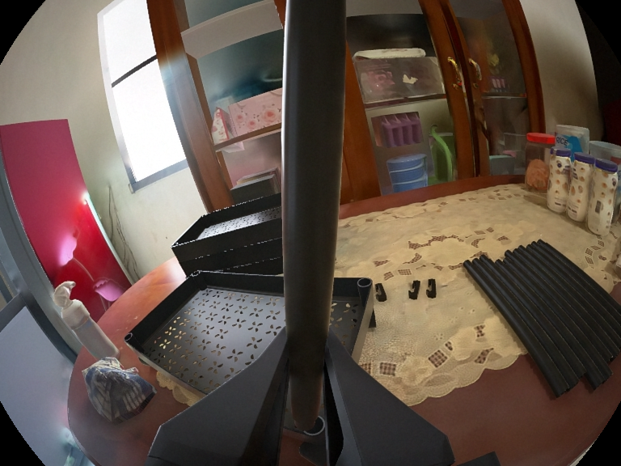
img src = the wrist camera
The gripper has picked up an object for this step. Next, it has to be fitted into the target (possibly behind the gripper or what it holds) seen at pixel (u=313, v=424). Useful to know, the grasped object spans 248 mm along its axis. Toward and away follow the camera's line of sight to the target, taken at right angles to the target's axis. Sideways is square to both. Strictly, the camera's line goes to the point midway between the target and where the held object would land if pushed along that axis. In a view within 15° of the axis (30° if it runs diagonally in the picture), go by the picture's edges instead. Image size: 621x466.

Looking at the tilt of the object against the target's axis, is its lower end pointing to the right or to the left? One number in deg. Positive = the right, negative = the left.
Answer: -14

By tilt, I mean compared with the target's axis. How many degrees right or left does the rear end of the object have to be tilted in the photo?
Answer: 14° left.
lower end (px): (304, 422)
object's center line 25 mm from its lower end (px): (305, 408)
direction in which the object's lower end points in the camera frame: [-0.03, 0.92, 0.39]
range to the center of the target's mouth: 19.1 cm
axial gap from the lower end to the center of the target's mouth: 11.2 mm
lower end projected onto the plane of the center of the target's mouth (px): (308, 427)
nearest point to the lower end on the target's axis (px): (309, 419)
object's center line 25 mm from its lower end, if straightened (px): (294, 409)
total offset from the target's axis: 3.7 mm
